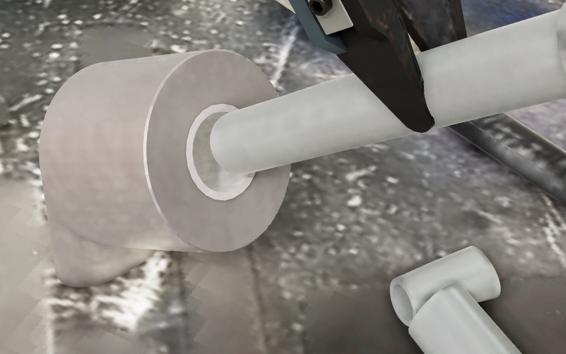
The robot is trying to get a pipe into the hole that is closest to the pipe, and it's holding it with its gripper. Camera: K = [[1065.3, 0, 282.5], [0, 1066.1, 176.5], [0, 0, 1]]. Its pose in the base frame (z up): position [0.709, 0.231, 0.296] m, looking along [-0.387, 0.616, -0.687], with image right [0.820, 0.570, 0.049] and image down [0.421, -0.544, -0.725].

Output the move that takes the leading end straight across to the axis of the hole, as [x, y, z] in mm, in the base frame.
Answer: [0.6, -2.8, -1.0]

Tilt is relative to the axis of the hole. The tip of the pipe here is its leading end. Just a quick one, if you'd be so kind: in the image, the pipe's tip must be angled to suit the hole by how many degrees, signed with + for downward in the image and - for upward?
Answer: -9°

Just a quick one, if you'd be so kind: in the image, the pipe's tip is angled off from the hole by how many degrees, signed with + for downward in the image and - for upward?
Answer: +9°

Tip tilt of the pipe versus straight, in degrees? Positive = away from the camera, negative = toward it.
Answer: +5°

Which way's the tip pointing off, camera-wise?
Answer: Away from the camera.

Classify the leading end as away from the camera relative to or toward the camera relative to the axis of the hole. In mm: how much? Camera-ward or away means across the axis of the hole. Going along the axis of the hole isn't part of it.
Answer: Away, 1.9 mm

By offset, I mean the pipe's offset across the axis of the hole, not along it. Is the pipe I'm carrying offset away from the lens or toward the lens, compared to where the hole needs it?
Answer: It's offset away from the lens.

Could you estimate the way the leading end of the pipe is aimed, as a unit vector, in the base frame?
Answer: [-0.76, 0.00, -0.65]

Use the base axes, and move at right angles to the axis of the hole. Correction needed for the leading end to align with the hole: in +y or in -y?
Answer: -y
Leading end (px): (236, 143)
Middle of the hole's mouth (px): (223, 151)
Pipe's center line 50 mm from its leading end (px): (346, 113)
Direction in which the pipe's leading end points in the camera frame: [-0.66, 0.15, 0.74]
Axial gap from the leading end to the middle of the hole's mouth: 3.9 mm
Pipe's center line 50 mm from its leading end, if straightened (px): (358, 139)
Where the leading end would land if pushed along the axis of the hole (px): (227, 143)
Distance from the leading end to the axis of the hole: 3.0 mm
